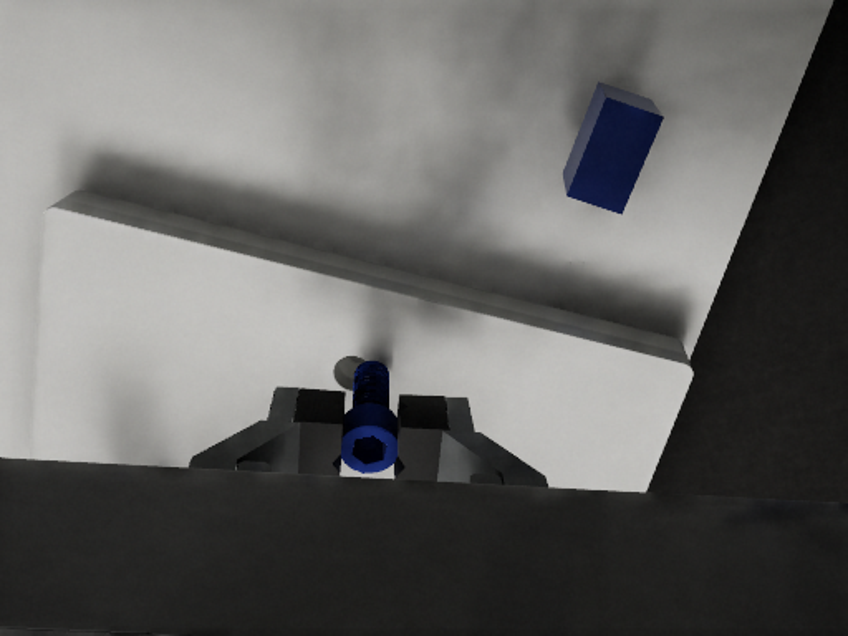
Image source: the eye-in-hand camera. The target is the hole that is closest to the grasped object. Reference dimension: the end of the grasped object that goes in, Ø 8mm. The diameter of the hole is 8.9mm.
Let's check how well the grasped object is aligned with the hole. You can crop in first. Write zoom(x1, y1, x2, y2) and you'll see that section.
zoom(270, 280, 440, 450)
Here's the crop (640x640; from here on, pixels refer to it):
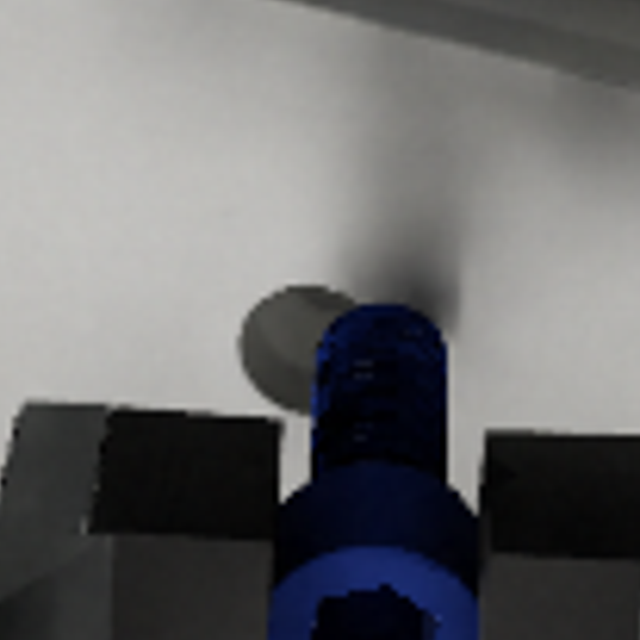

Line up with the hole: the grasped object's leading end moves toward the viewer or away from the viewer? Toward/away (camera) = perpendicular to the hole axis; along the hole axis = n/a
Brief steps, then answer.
Leading end at (381, 352), hole at (310, 351)
Gap along the axis ≈ 2.5 mm
Pushed straight in, it lands at (387, 333)
Its miss has a component of 40.5 px toward the viewer
Scale that way ≈ 14.09 px/mm
Offset = 40.5 / 14.09 = 2.9 mm
So: Away

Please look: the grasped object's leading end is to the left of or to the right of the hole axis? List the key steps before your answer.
Leading end at (381, 352), hole at (310, 351)
Gap along the axis ≈ 2.5 mm
Pushed straight in, it lands at (387, 333)
Its miss has a component of 67.3 px to the right
Scale that way ≈ 16.07 px/mm
Offset = 67.3 / 16.07 = 4.2 mm
So: Right

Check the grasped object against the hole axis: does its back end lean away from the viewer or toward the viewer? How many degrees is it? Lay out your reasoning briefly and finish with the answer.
If it were straight, the grasped object would be seen about 29° from end-on
It's seen about 33° from end-on
Its back end leans 33 - 29 = 4° away from the viewer, so its leading end points toward the viewer
So: Away, 4°

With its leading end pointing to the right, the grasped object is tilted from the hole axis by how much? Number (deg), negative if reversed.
-8

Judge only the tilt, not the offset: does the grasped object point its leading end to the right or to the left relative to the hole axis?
Left
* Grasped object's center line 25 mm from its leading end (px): (373, 602)
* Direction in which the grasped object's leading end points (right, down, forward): [-0.03, -0.50, 0.87]
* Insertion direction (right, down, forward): [0.09, -0.41, 0.91]
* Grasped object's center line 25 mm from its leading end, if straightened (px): (317, 563)
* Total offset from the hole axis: 5.1 mm
